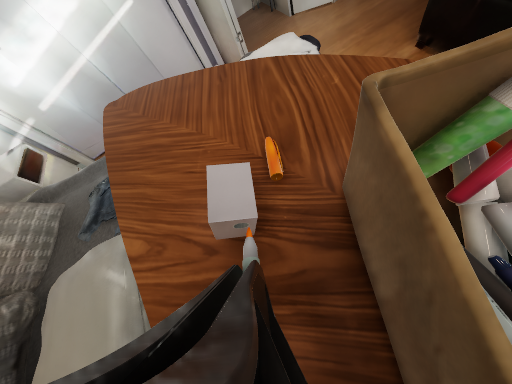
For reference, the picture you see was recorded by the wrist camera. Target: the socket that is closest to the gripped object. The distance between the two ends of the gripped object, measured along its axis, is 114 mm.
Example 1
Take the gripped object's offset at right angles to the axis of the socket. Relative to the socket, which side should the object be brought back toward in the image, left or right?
Left

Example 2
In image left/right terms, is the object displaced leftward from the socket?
No

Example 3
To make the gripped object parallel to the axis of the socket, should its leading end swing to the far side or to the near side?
Near side

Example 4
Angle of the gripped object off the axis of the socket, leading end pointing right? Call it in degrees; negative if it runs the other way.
4

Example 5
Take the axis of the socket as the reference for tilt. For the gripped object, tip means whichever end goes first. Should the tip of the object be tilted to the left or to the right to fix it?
The tip should be tilted to the left.

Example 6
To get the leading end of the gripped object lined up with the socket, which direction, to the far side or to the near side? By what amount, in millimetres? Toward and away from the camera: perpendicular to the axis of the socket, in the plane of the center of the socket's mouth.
Can't tell exactly from this view: probably between 5.0 mm to the near side and 6.0 mm to the far side. I'd look again from closer, or from another side.
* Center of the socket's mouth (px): (241, 225)
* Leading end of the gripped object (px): (248, 227)
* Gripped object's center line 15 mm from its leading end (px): (249, 245)
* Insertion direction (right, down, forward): [-0.14, -0.88, 0.46]
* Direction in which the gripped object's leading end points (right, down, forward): [-0.07, -0.77, 0.64]
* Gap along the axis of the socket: 3.0 mm
